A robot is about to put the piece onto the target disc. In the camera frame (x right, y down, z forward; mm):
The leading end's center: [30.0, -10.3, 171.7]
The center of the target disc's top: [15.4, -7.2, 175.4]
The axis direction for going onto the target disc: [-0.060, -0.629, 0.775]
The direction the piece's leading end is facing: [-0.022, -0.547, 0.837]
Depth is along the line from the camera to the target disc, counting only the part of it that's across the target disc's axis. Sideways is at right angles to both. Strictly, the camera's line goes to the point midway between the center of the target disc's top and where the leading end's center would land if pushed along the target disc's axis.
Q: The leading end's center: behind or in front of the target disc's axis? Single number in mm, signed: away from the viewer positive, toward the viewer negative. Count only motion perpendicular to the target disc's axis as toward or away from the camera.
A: -0.3
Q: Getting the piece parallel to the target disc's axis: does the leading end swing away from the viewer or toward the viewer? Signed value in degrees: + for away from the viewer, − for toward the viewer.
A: -6
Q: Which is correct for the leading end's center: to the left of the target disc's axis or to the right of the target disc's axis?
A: Right
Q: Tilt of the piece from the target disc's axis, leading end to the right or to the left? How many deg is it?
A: 0 degrees
